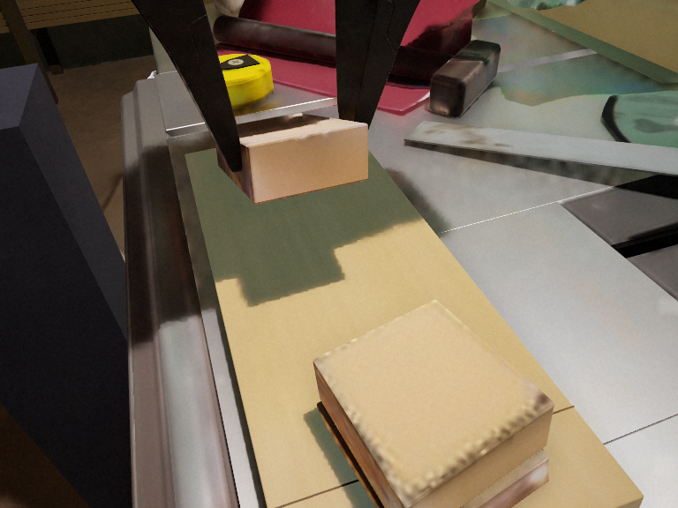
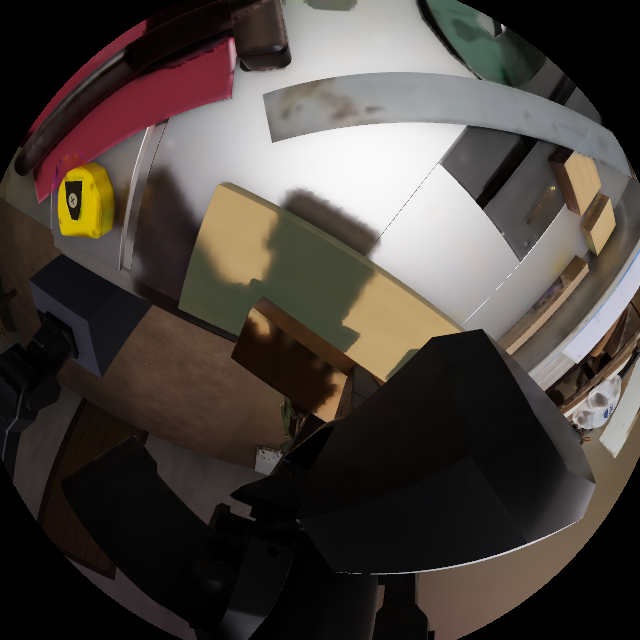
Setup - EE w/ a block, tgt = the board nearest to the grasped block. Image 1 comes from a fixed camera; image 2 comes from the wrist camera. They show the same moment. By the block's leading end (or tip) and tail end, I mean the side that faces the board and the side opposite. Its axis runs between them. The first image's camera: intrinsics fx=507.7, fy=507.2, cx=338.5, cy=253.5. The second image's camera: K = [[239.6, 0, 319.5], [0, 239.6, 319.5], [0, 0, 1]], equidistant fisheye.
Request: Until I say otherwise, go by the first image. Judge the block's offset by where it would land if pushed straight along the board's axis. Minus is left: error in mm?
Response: -16.4 mm
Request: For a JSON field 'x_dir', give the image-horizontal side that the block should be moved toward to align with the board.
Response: right
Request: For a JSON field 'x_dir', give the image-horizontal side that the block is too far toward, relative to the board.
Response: left
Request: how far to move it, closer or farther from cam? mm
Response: closer, 21.0 mm
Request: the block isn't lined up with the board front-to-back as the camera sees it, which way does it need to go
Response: forward, toward the camera
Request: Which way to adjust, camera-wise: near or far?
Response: Near.
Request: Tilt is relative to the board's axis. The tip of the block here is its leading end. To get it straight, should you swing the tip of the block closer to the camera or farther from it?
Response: farther
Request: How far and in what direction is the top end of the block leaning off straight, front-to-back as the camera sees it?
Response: 21° away from the camera
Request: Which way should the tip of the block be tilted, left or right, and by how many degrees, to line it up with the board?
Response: Left, 3 degrees
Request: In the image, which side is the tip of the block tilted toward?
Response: Right
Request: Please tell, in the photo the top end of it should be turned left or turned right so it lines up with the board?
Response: right
